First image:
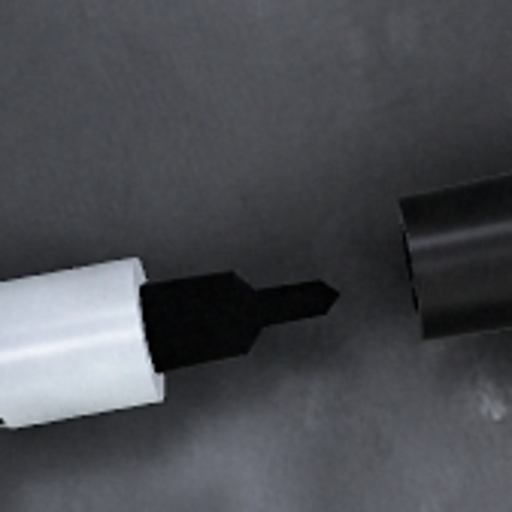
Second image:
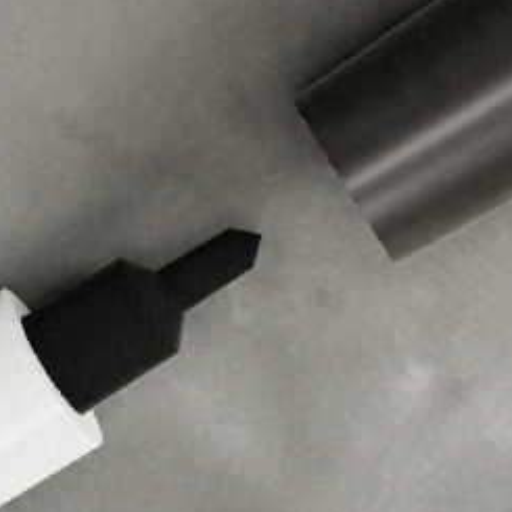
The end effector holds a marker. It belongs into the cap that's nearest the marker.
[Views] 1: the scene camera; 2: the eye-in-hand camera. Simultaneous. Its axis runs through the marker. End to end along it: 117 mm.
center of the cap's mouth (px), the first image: (409, 269)
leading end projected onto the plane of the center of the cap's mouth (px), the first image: (411, 280)
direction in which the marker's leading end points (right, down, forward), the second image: [0.82, -0.52, -0.21]
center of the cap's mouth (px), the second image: (343, 183)
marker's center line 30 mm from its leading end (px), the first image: (65, 344)
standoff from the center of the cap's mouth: 7.8 mm
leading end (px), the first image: (341, 293)
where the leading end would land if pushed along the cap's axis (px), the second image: (343, 184)
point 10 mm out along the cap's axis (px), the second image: (238, 247)
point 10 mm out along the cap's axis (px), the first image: (319, 286)
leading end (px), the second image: (262, 234)
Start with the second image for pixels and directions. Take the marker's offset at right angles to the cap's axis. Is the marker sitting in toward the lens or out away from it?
out
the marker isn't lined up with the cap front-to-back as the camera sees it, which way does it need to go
forward, toward the camera
